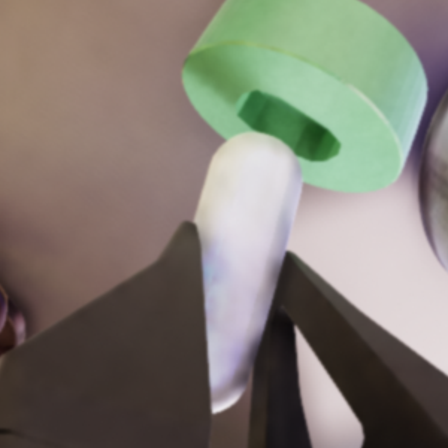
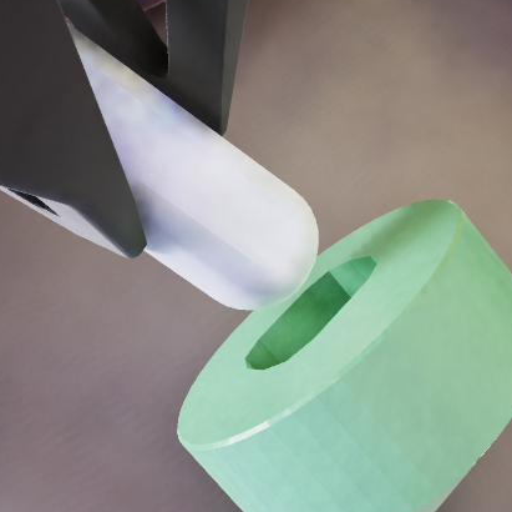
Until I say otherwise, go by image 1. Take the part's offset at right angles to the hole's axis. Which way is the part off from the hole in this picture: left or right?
left
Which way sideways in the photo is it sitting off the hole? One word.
left
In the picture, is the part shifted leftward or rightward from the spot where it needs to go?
It's shifted leftward.
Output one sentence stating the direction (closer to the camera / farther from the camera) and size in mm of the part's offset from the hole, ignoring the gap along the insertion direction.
The part is 0.7 mm farther from the camera.
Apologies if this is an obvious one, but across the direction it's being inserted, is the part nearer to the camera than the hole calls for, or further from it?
further
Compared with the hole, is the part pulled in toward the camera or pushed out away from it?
Pushed out
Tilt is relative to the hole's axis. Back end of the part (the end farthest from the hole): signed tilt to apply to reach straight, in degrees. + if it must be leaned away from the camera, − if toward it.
-6.2°
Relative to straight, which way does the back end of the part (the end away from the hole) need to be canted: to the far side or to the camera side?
Camera side
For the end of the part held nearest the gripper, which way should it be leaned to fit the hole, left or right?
left
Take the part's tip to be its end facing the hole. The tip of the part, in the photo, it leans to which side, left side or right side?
left
